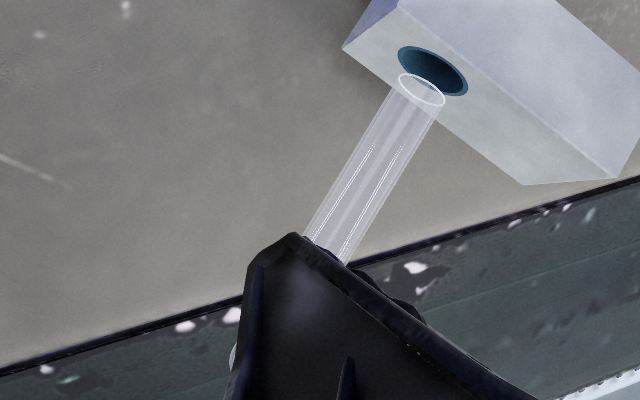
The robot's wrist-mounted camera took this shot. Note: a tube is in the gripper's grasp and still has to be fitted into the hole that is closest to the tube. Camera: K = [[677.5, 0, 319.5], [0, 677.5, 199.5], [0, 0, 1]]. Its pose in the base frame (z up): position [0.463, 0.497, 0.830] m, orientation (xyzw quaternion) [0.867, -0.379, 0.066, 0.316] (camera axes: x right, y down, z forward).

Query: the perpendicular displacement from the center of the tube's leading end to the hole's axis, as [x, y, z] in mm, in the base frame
[1.3, 3.1, 3.3]
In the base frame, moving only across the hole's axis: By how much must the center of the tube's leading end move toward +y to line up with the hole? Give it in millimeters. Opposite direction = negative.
3.1
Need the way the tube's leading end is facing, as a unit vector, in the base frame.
[0.93, 0.01, -0.36]
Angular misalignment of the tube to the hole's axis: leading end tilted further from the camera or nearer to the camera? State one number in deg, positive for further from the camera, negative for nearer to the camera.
-1
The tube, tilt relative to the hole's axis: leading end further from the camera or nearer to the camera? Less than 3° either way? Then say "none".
none
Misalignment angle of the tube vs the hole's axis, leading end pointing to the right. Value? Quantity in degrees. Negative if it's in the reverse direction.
0
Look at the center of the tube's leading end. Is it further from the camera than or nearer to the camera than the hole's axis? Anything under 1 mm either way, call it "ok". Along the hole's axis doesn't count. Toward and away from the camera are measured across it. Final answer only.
further
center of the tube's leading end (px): [422, 89]
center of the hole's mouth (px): [432, 71]
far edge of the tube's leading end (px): [417, 97]
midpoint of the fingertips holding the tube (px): [344, 253]
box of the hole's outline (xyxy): [402, 49, 463, 93]
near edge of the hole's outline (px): [440, 59]
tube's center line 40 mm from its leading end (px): [331, 238]
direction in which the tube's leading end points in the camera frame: [0.52, -0.84, 0.16]
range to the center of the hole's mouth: 15.5 cm
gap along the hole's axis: 2.8 mm
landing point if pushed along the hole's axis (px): [428, 79]
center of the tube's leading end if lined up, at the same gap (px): [426, 82]
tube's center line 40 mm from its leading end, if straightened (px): [330, 237]
